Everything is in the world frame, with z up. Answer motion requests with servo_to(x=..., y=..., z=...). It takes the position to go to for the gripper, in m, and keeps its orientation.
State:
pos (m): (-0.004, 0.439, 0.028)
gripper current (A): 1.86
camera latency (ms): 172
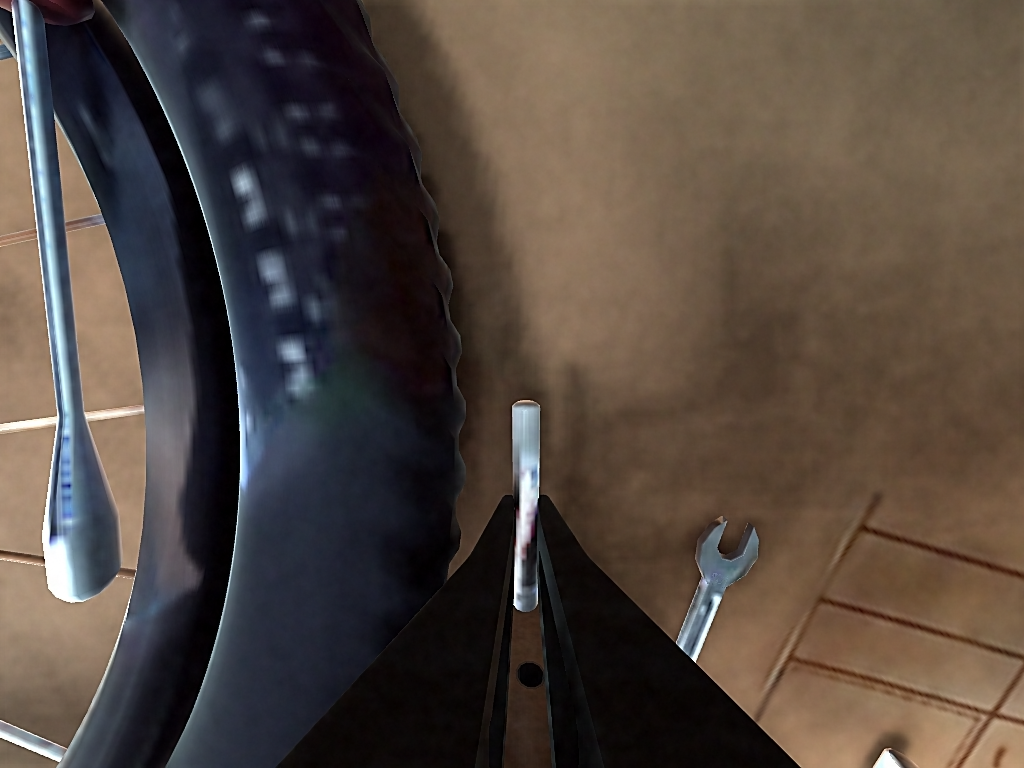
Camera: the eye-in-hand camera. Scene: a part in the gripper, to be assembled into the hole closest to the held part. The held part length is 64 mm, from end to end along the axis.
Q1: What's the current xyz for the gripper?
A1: (-0.004, 0.439, 0.028)

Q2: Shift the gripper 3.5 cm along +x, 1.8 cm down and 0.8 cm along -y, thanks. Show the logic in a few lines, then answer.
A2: Now at (-0.004, 0.439, 0.028)
Move by (0.035, -0.008, -0.018)
x: -0.004 + 0.035 = 0.031
y: 0.439 - 0.008 = 0.431
z: 0.028 - 0.018 = 0.010
So: servo_to(x=0.031, y=0.431, z=0.010)
